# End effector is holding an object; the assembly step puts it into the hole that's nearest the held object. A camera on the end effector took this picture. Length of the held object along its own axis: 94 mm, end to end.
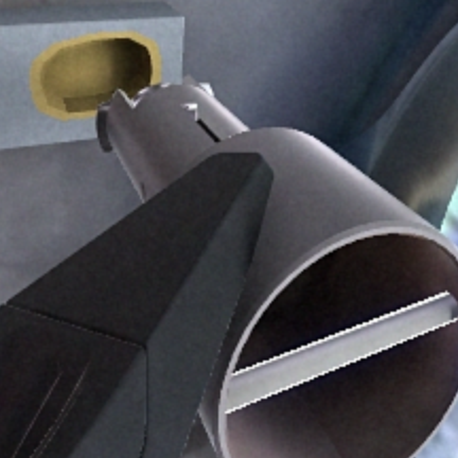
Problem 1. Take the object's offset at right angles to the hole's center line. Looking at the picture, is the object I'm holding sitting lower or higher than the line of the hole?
lower
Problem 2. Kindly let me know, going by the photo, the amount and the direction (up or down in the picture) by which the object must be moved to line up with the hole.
Up, 3 mm
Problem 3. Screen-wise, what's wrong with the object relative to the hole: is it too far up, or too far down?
It's too far down on the screen.
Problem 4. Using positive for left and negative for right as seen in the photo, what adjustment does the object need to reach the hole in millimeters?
+10 mm
